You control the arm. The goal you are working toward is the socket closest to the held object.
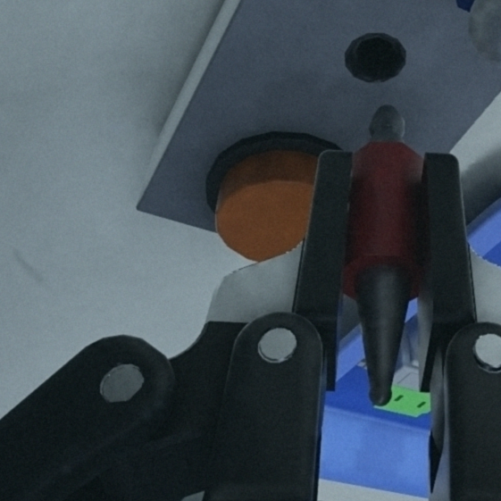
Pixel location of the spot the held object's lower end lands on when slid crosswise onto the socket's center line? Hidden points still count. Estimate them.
(378,96)

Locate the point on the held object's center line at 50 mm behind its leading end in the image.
(382,302)

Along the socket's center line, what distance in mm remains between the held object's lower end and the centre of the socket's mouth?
14.9 mm

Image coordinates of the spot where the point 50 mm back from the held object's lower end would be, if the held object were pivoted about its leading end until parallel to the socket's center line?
(404,299)

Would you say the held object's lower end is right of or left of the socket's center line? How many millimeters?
Right, 1.7 mm

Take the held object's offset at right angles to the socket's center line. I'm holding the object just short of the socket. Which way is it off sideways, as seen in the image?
Right.

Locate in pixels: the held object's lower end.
(387,112)

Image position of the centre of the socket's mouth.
(375,58)

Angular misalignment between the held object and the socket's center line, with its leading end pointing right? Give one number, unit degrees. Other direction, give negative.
+4

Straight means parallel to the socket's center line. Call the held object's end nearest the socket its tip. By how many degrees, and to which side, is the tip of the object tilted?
4° to the right

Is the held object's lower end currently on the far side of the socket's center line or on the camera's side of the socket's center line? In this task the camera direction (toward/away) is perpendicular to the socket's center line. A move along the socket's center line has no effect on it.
Far side

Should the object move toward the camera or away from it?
toward
